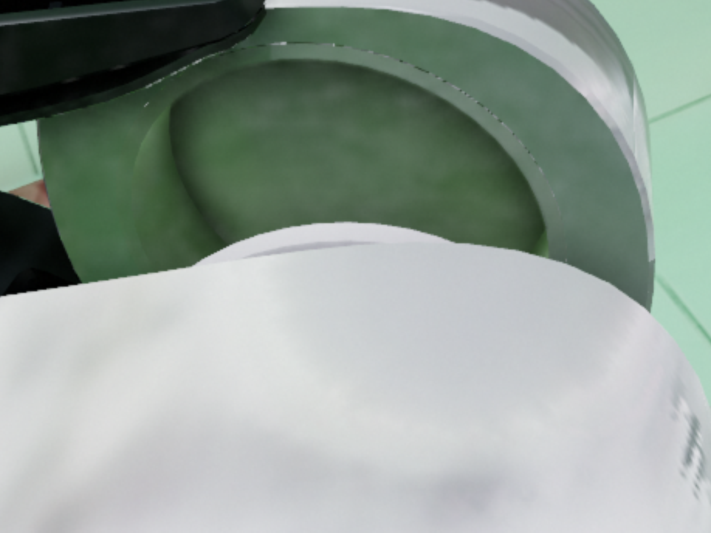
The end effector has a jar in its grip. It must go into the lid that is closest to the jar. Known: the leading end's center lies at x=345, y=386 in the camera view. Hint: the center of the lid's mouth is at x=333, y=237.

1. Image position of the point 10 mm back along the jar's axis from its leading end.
x=345, y=492
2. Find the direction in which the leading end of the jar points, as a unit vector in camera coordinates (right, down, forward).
[0.00, -0.50, 0.86]
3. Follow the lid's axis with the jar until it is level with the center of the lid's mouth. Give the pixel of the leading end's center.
x=374, y=278
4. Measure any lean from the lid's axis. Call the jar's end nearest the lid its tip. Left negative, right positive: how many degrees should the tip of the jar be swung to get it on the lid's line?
12°
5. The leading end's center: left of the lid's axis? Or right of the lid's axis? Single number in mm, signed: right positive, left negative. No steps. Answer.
4.5
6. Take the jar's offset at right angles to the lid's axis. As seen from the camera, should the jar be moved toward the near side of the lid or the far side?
near
